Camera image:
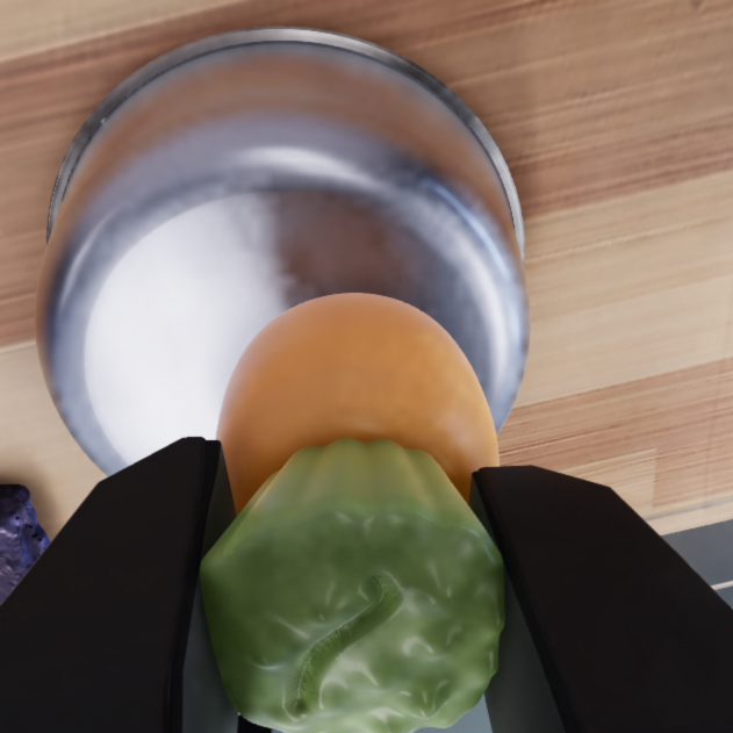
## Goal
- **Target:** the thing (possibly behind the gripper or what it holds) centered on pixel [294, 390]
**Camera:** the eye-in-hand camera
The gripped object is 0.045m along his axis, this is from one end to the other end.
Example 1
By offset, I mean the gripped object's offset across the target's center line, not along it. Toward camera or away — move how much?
11 mm away from the camera.
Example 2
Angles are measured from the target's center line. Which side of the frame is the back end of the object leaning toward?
Left
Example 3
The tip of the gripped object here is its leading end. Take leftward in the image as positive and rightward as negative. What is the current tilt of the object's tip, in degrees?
-3°
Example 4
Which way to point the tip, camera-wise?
Toward the camera.
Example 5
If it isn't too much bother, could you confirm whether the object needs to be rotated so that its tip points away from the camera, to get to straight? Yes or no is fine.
No
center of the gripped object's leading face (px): [354, 405]
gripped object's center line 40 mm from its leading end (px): [363, 633]
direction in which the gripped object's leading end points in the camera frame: [-0.05, -0.47, 0.88]
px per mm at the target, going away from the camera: 4.3
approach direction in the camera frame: [-0.10, -0.53, 0.84]
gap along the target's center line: 22 mm
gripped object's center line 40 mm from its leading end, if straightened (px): [386, 650]
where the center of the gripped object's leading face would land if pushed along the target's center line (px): [345, 337]
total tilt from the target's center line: 5°
